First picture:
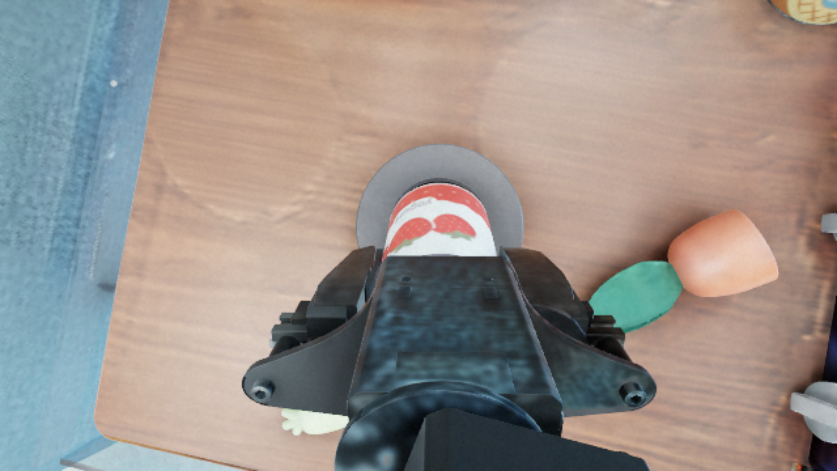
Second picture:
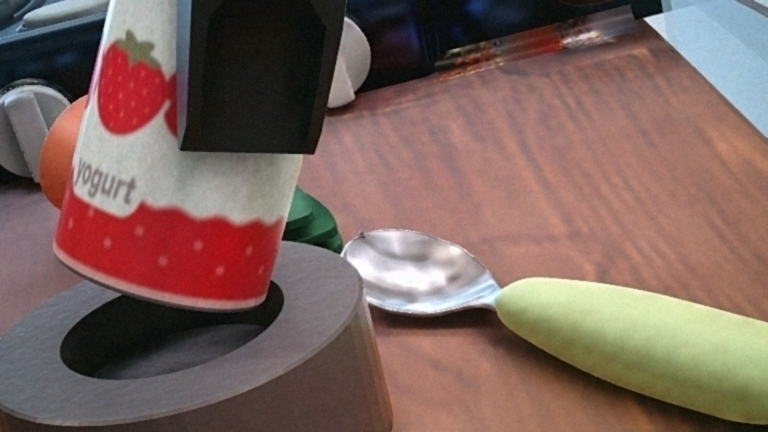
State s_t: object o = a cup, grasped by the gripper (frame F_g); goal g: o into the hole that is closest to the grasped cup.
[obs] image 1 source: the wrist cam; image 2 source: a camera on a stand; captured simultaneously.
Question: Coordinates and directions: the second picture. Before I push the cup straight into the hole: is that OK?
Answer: Not yet. Tilt the cup's back end 28° to the left and 5° nearer to the camera, pivoting on its leading end. Then guide it straight in.
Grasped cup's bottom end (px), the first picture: [439, 227]
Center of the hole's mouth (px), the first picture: [438, 227]
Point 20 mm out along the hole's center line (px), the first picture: [437, 227]
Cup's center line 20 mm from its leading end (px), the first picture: [439, 250]
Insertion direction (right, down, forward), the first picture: [0.06, -0.01, 1.00]
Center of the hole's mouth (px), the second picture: [172, 322]
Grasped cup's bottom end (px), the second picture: [159, 274]
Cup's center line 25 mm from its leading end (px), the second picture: [188, 158]
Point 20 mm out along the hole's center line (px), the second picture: [148, 235]
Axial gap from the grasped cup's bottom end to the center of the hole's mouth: 11 mm
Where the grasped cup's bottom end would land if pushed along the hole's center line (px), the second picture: [172, 322]
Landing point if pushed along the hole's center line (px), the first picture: [439, 227]
